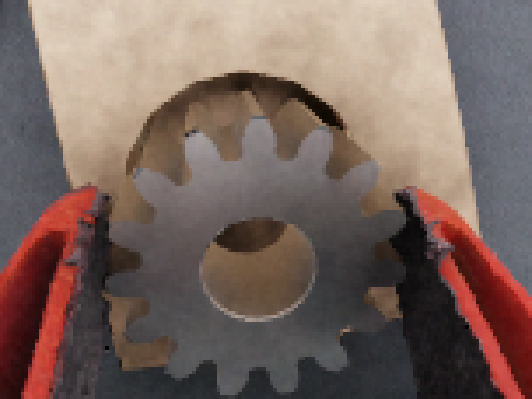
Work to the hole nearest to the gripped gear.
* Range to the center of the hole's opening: 11.3 cm
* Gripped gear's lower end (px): [245, 212]
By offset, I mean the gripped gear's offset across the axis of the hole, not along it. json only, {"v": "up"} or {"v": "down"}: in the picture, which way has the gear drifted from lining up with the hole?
{"v": "down"}
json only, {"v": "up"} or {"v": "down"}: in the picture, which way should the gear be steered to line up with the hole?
{"v": "up"}
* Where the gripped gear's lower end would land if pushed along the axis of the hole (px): [246, 207]
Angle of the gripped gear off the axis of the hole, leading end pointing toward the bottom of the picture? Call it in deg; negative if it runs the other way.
-4
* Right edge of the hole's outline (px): [367, 194]
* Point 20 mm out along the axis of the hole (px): [240, 225]
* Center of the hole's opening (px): [244, 195]
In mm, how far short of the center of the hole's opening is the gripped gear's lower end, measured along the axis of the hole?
Can't tell exactly from nearly end-on: roughly 0 to 9 mm. A look from the side would settle it.
